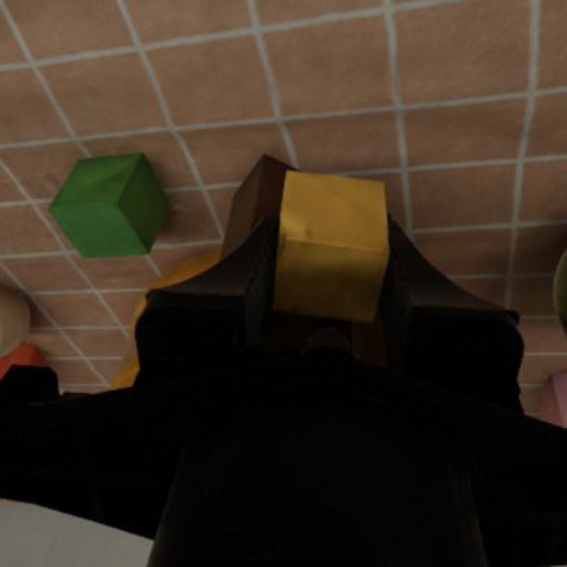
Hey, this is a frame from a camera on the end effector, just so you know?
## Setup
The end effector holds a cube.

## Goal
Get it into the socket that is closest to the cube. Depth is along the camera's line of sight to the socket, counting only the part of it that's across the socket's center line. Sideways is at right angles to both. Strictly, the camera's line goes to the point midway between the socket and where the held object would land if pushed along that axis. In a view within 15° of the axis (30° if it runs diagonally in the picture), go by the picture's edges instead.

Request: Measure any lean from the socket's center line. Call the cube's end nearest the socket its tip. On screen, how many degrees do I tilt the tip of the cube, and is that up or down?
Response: 24°, up

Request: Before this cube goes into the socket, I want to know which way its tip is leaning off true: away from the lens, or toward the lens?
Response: Away from the lens

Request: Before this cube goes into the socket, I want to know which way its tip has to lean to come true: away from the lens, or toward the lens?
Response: Toward the lens
